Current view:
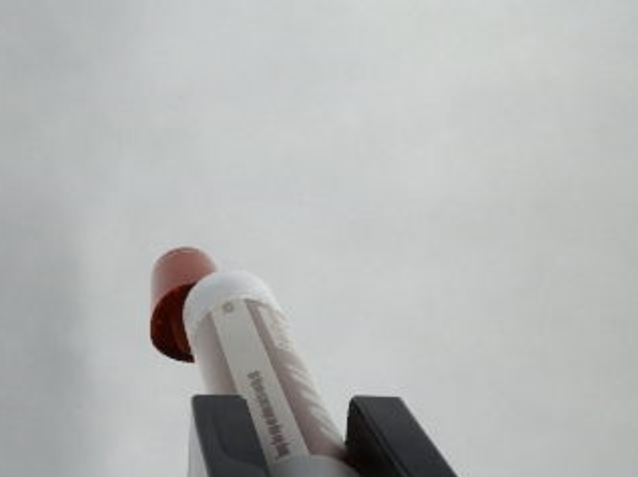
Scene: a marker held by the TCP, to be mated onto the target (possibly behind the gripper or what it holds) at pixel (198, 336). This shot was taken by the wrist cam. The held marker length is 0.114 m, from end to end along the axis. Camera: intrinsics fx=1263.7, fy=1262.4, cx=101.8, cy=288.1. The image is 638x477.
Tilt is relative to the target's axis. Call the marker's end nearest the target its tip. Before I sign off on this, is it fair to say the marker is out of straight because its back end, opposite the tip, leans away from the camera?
No
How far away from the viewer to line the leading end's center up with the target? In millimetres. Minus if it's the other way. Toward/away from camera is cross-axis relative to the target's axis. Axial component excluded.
7.6
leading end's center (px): [229, 313]
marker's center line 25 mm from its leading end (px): [247, 360]
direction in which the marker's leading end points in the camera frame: [-0.03, -0.30, 0.95]
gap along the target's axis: 8.5 mm
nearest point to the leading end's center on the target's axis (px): [203, 356]
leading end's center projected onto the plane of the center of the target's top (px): [223, 294]
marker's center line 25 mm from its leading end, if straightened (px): [248, 377]
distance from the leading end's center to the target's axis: 10.3 mm
